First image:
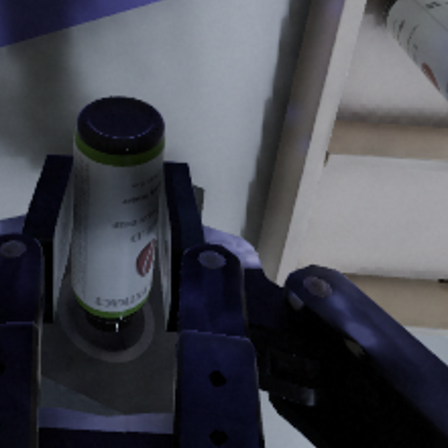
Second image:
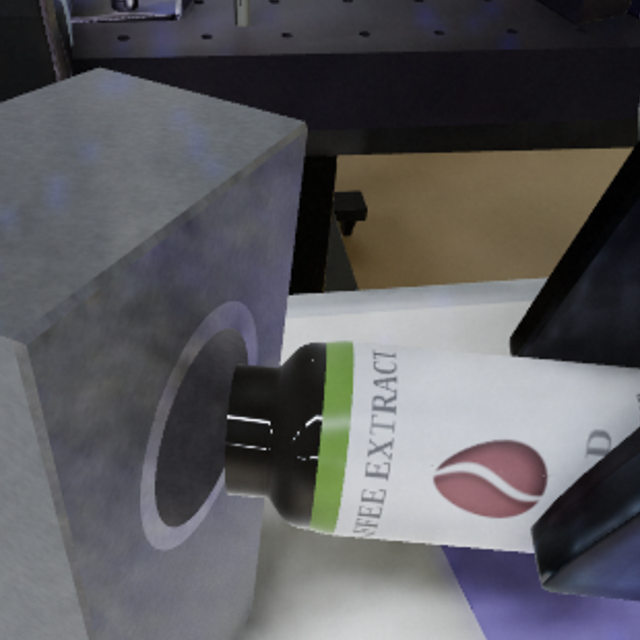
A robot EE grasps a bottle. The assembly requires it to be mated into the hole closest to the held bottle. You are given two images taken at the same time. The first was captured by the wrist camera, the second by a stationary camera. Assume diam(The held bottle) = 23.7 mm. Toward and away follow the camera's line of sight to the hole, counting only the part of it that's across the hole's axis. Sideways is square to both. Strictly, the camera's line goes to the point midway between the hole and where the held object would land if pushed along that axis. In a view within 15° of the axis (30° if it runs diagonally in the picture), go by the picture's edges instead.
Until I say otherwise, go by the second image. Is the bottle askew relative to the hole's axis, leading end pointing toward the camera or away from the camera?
Toward

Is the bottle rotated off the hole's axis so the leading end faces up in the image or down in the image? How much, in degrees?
14 deg down

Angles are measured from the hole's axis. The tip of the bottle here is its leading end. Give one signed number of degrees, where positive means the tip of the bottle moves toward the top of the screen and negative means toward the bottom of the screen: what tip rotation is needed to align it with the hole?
14

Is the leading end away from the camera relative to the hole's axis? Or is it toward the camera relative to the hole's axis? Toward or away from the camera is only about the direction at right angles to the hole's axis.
Toward

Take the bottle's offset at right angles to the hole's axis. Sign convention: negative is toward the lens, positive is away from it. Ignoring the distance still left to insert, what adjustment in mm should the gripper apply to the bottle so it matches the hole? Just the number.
1.6

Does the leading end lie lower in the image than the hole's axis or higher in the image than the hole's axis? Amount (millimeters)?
1.2 mm higher
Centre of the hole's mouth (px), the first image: [105, 310]
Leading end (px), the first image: [109, 308]
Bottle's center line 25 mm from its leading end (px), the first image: [113, 248]
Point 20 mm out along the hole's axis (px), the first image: [129, 267]
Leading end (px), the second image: [233, 430]
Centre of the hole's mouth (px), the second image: [206, 431]
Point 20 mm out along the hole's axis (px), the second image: [353, 483]
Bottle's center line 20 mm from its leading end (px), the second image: [393, 444]
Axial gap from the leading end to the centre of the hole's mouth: 3.8 mm
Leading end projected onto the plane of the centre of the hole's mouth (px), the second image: [205, 420]
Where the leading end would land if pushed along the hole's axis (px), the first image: [105, 316]
